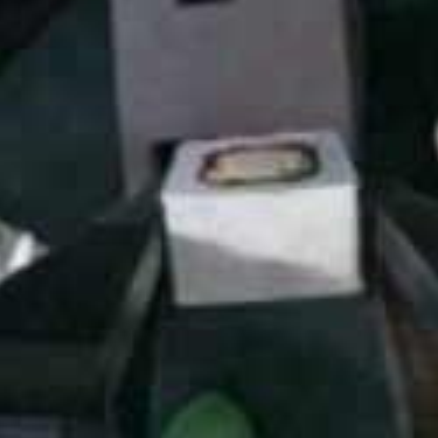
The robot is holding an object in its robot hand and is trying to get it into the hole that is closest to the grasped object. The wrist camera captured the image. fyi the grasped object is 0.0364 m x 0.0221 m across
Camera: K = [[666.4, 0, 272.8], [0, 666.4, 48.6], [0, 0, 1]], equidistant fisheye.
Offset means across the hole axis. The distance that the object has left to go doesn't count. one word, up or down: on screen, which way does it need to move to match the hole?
down
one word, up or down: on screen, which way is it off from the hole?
up
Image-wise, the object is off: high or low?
High
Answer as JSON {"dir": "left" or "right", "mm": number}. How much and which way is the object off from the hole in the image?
{"dir": "right", "mm": 12.7}
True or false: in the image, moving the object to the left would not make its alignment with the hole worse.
True
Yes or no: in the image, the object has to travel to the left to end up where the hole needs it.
Yes
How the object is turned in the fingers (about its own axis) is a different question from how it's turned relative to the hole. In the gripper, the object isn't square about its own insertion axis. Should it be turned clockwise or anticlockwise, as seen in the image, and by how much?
clockwise, 3°
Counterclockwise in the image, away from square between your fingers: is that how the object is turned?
Yes
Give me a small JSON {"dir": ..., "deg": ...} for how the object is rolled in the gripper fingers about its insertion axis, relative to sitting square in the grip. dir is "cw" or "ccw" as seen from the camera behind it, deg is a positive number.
{"dir": "ccw", "deg": 3}
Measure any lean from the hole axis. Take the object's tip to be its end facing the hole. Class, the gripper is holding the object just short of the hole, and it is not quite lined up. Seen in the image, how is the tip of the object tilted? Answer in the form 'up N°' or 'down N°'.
up 13°
